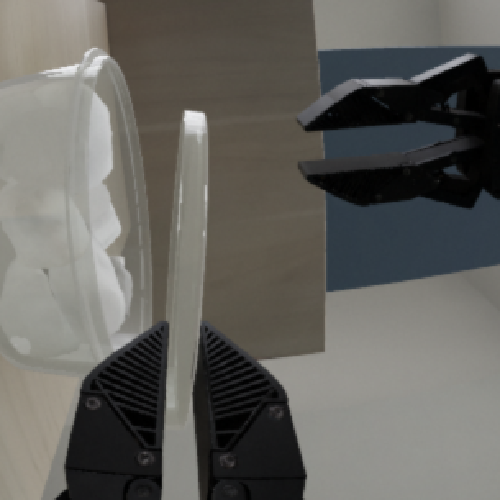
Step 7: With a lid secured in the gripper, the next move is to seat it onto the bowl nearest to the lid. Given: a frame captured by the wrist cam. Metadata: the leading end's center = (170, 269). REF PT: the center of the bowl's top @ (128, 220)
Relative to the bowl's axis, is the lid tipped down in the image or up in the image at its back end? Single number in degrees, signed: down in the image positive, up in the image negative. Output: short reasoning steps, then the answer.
Leading end at (170, 269)
10 mm back along its center line: (190, 271)
If it were straight, that would be at (190, 268)
The difference has a component of 3.1 px down in the image
At about 2.02 px/mm, that's 3.1 / 2.02 = 1.5 mm
Its back end leans asin(1.5 / 10) = 9° that way, so its leading end points up in the image
Final answer: 9
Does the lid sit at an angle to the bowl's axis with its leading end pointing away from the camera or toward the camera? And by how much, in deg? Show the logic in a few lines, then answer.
If it were straight, the lid would be seen about 85° from end-on
It's seen about 91° from end-on
Its back end leans 91 - 85 = 6° away from the camera, so its leading end points toward the camera
Final answer: 6° toward
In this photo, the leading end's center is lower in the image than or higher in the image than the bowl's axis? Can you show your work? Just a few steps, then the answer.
Leading end at (170, 269), bowl at (128, 220)
Gap along the axis ≈ 15.2 mm
Pushed straight on, it lands at (140, 271)
Its miss has a component of 51.7 px down in the image
Scale that way ≈ 2.12 px/mm
Offset = 51.7 / 2.12 = 24.4 mm
Final answer: lower
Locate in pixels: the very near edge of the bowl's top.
(87, 210)
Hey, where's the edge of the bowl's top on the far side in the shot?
(149, 226)
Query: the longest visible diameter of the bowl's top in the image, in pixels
332
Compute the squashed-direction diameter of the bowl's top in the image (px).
61
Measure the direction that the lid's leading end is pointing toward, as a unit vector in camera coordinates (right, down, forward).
[-0.99, -0.08, -0.07]
